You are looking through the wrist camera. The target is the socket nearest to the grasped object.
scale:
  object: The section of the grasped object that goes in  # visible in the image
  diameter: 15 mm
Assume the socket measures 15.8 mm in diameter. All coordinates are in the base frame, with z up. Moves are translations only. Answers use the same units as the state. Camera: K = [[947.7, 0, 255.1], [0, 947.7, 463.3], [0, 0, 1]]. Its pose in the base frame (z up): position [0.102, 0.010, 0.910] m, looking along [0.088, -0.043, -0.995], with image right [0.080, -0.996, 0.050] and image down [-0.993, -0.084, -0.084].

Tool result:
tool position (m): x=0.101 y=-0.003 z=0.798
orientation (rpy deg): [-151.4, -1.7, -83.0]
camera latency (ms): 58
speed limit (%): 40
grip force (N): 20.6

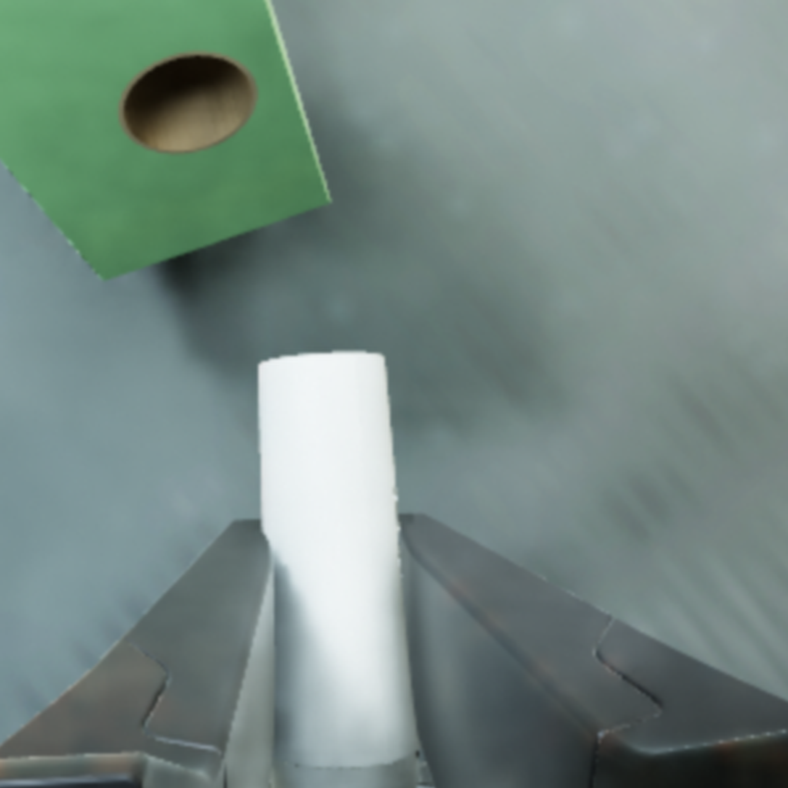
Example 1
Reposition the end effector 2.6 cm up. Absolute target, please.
x=0.101 y=-0.003 z=0.824
